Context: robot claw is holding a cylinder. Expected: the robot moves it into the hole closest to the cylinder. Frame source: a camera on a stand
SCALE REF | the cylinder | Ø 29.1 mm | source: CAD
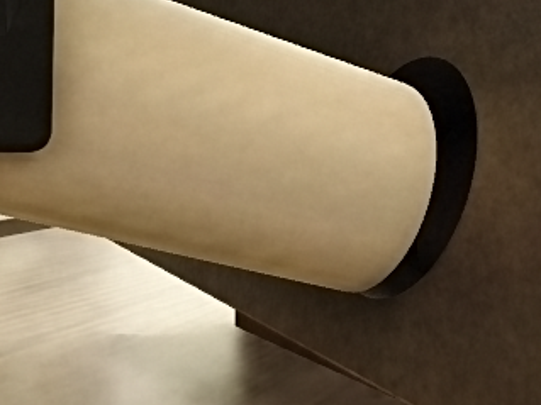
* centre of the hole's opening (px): (399, 176)
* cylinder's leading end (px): (371, 186)
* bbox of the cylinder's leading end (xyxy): [314, 83, 437, 292]
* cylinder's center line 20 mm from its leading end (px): (240, 148)
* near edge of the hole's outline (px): (468, 195)
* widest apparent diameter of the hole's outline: 249 px
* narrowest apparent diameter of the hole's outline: 131 px
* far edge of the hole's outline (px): (341, 160)
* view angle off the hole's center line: 58 degrees
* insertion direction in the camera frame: [0.80, 0.23, 0.56]
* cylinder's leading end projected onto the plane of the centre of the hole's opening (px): (377, 188)
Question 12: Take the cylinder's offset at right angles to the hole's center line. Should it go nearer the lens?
Yes
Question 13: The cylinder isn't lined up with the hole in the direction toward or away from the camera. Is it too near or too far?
Too far
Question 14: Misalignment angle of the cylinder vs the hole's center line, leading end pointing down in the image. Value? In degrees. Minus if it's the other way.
0
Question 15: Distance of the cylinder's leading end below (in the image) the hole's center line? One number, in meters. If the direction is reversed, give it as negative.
0.002
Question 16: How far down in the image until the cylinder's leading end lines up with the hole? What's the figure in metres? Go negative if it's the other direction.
-0.002
